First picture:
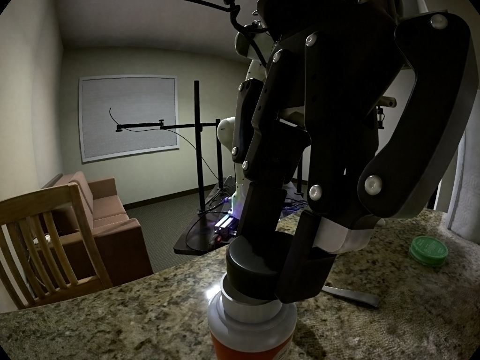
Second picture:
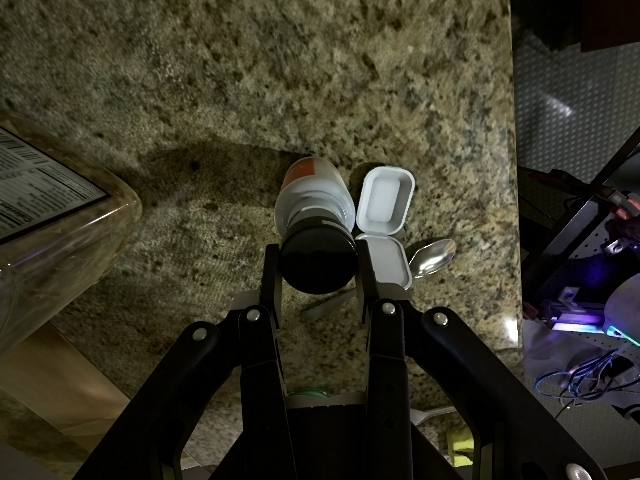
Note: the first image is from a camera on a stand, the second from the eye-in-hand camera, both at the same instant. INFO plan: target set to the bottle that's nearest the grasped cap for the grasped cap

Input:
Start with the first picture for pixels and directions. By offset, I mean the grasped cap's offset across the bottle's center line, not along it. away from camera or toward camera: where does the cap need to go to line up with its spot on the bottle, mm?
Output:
toward camera, 4 mm
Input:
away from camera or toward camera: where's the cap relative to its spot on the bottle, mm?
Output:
away from camera, 4 mm
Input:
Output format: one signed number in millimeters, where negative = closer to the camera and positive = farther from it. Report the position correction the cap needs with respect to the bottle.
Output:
-4
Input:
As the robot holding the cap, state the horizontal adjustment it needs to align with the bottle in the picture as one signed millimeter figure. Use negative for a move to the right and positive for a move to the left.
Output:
+7 mm
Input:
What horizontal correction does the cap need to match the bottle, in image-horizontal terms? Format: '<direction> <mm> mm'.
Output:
left 7 mm
